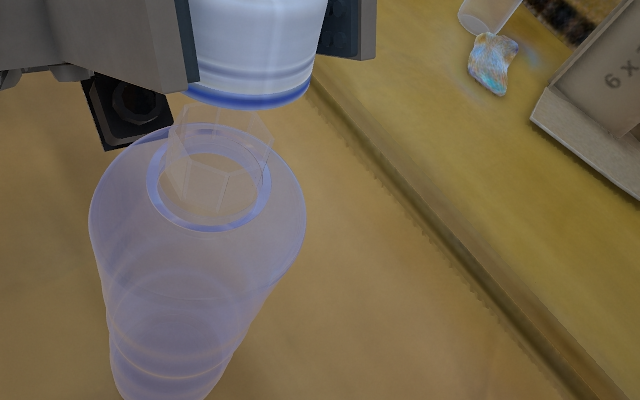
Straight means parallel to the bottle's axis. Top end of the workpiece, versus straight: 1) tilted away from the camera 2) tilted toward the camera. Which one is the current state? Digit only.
1
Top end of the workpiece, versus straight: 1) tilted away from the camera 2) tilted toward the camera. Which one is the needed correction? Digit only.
2
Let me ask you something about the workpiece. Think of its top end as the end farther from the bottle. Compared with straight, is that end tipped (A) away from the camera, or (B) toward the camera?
A
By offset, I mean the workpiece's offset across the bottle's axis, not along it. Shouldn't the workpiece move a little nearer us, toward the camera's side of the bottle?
No
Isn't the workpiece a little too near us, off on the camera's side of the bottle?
Yes
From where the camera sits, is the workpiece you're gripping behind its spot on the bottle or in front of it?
In front
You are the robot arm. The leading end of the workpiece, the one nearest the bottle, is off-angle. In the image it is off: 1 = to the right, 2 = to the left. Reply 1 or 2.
1
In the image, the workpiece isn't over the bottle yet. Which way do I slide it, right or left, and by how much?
Right, 1 mm
